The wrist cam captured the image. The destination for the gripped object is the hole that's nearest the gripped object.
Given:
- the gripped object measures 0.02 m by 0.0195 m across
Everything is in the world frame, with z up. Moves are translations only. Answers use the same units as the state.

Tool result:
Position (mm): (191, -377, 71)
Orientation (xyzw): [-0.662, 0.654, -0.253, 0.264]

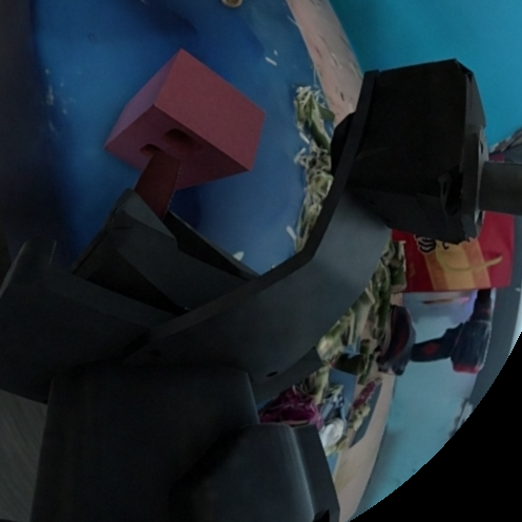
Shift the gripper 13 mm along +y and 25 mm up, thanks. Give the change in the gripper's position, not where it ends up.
(0, 13, 25)
